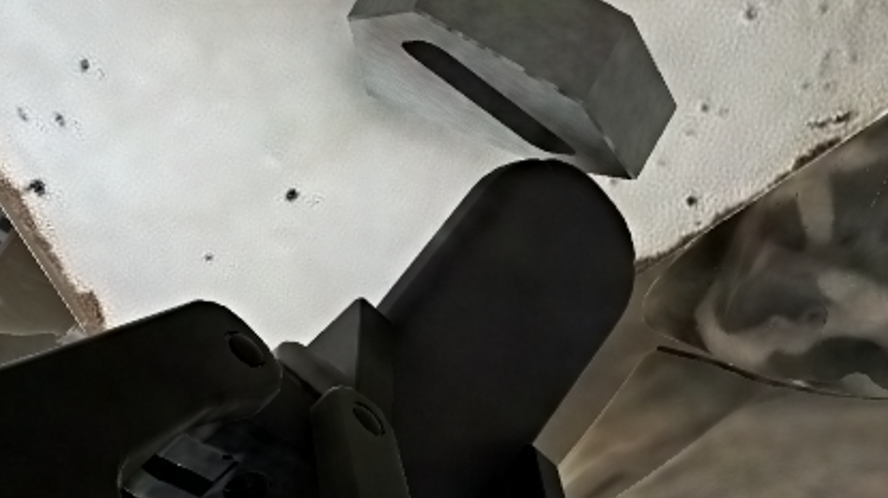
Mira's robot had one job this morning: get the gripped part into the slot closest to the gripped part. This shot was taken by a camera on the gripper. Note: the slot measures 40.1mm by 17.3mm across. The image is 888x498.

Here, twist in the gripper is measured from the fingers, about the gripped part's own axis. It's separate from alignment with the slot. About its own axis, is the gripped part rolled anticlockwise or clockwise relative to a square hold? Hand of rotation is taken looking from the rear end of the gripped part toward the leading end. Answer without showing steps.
clockwise
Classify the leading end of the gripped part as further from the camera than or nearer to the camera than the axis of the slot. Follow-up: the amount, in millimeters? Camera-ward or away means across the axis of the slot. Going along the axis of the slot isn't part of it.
nearer, 1.5 mm
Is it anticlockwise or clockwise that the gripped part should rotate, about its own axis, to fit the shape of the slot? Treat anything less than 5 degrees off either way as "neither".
neither
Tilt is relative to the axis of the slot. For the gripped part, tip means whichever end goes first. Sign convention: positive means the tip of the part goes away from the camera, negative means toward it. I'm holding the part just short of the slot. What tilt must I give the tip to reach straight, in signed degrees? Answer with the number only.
-14
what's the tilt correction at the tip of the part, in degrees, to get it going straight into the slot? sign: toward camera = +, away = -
+14°
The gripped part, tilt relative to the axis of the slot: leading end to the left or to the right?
right
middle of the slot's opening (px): (490, 100)
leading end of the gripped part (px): (593, 193)
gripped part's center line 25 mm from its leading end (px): (520, 290)
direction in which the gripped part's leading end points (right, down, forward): [0.59, -0.76, 0.27]
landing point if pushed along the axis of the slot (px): (609, 165)
